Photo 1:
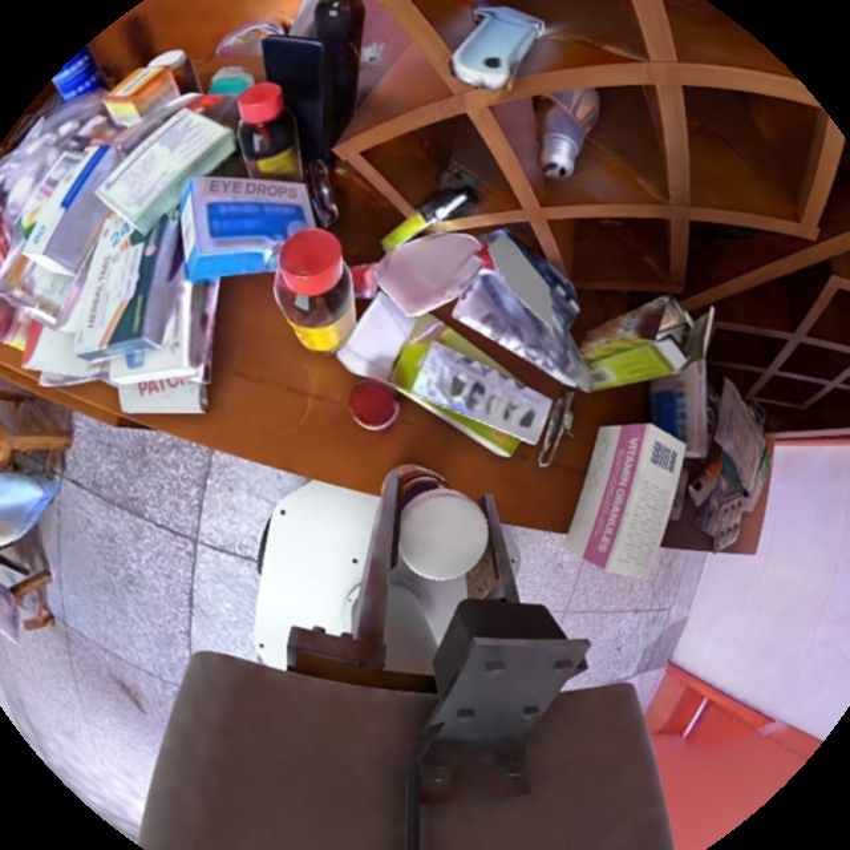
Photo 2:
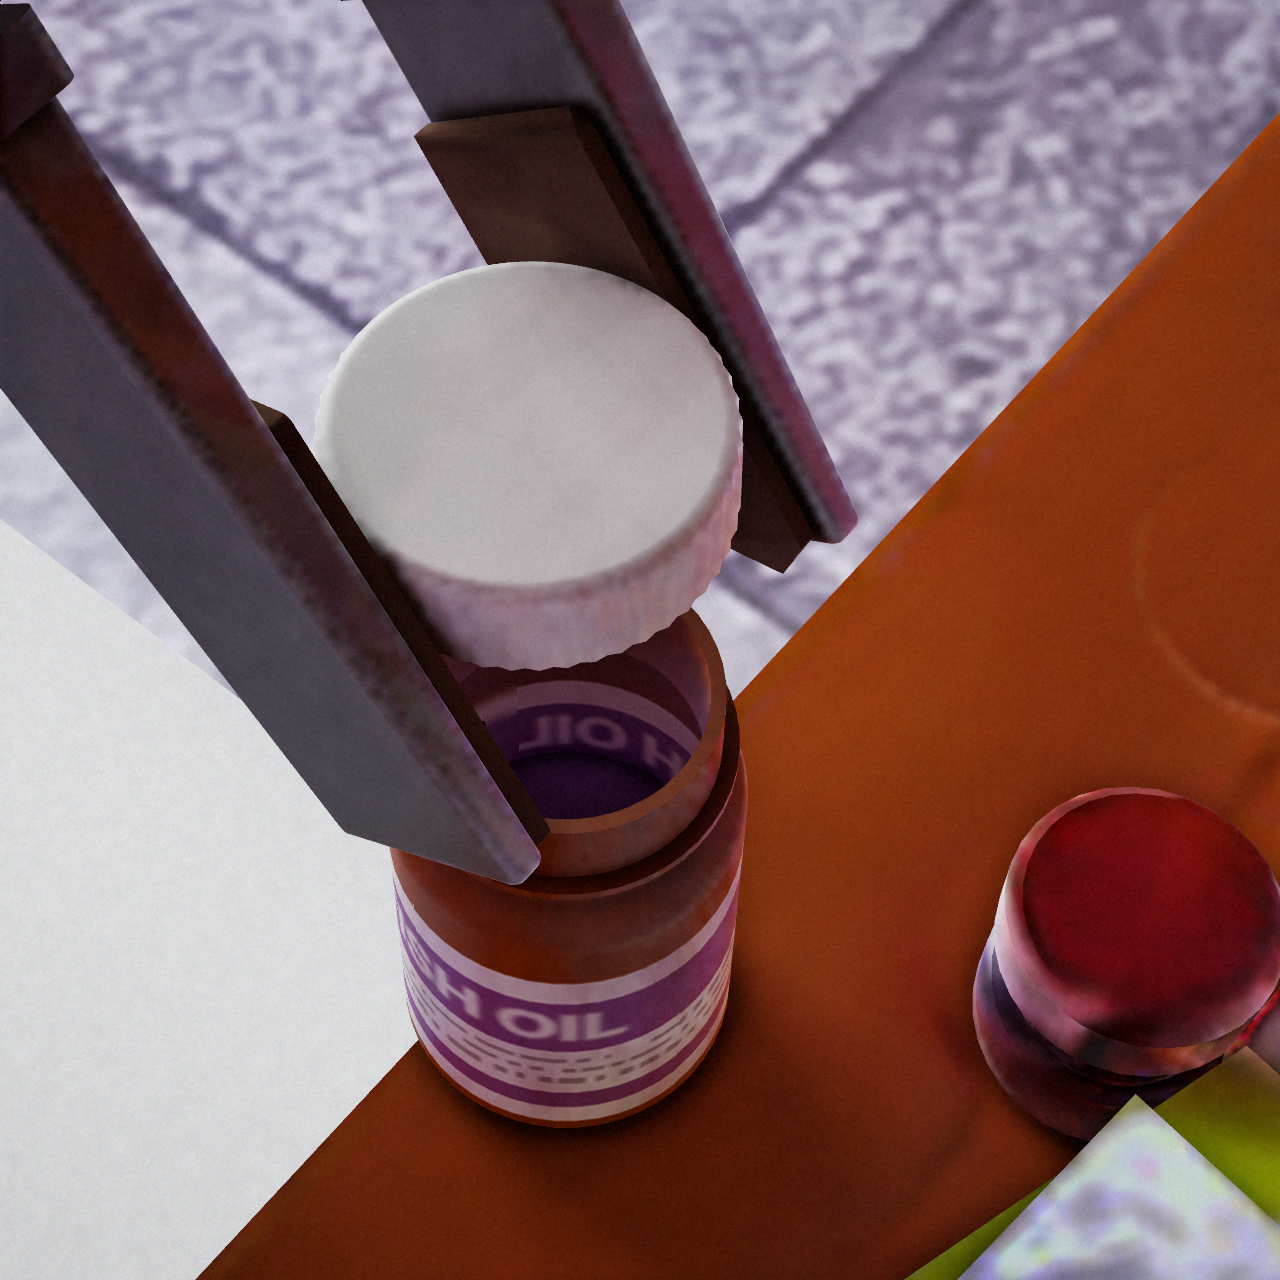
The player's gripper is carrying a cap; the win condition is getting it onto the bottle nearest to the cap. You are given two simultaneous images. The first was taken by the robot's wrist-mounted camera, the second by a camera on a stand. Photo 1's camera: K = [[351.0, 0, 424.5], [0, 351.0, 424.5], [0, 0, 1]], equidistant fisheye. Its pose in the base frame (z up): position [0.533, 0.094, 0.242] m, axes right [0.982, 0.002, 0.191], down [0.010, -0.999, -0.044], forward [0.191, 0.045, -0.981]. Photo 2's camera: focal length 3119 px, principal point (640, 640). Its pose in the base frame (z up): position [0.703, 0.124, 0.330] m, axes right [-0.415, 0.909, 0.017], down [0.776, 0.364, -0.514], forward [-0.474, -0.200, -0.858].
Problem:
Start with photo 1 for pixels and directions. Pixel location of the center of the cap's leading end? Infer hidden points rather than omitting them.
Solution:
(439, 531)

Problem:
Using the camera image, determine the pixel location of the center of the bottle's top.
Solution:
(427, 509)

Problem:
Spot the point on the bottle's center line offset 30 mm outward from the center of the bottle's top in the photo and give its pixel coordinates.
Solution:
(441, 522)

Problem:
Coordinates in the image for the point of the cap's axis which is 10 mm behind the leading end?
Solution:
(444, 538)

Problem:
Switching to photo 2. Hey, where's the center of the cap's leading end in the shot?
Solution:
(531, 494)

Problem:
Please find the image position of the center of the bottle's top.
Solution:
(565, 690)

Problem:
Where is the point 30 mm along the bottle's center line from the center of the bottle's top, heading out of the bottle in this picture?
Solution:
(564, 519)

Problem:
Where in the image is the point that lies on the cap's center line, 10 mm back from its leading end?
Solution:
(527, 426)

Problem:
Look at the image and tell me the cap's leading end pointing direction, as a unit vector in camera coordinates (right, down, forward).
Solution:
[0.00, 0.54, 0.84]

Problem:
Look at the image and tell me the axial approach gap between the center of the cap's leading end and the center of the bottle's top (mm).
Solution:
30.5

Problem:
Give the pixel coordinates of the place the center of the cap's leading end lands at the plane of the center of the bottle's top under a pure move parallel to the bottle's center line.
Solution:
(535, 669)

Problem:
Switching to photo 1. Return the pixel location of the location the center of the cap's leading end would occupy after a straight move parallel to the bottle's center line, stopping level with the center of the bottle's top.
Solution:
(425, 516)

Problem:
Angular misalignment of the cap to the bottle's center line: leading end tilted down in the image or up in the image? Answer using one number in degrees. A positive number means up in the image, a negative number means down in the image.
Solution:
2

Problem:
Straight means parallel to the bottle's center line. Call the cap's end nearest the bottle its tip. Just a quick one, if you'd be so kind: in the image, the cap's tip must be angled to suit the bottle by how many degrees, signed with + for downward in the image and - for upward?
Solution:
+2°

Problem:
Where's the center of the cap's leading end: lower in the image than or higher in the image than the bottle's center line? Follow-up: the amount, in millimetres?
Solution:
3.6 mm lower

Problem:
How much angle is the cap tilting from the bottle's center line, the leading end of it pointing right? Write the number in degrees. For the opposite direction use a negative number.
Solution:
1

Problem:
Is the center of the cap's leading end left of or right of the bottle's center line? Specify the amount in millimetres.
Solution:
0.9 mm left

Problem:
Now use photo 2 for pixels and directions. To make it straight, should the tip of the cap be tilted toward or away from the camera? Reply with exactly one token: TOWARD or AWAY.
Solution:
AWAY

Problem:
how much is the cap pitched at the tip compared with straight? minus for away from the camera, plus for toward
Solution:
+2°

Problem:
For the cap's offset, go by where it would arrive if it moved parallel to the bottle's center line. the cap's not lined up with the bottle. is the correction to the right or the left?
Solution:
to the right
